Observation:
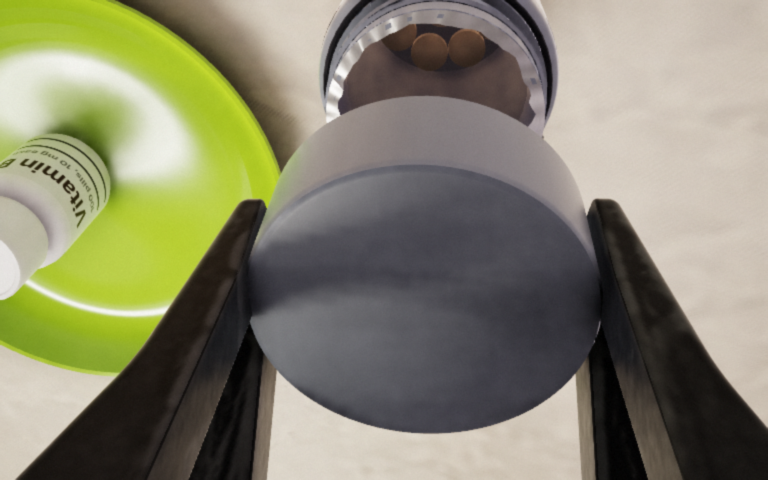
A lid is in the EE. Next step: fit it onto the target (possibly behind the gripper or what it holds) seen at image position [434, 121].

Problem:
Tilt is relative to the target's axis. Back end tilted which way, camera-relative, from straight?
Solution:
Away from the camera.
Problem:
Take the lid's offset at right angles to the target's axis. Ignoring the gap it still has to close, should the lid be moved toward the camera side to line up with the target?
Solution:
Yes
